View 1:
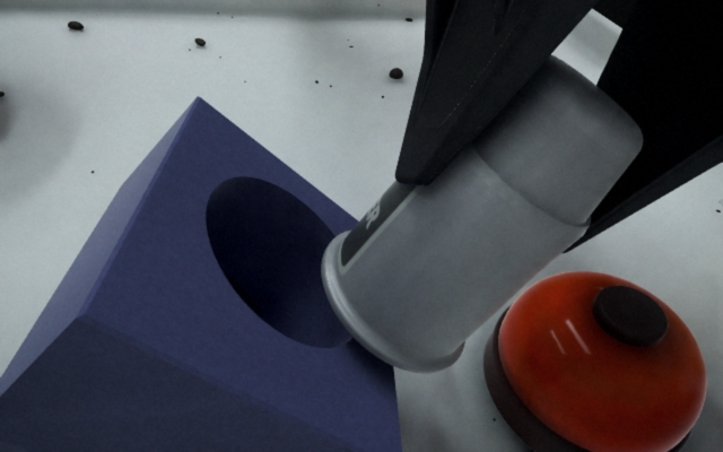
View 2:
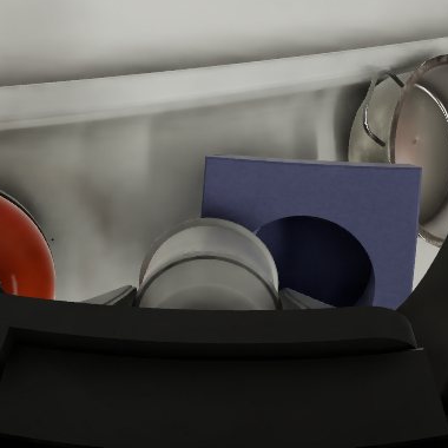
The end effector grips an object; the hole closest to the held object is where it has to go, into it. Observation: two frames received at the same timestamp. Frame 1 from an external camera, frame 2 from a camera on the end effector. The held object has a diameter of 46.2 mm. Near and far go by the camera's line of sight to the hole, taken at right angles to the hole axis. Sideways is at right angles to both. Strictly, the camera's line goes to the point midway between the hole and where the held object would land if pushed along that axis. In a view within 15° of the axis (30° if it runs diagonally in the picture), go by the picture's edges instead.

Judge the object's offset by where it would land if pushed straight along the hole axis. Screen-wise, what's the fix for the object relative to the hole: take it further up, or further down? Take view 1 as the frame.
Take it further up on the screen.
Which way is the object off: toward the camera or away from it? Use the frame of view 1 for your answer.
Away from the camera, 17.4 mm.
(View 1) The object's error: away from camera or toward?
Away from the camera.
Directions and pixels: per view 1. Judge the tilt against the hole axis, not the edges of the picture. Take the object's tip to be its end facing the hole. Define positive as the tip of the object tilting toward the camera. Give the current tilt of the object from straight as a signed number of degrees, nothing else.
-9
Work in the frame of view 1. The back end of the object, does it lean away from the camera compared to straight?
No
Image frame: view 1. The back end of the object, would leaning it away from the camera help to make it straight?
Yes
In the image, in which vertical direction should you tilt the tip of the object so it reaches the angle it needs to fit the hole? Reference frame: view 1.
Up
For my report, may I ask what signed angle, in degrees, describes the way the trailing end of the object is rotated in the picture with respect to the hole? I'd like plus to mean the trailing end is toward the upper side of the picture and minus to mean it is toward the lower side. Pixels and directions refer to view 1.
+10°
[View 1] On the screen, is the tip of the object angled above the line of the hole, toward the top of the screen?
No
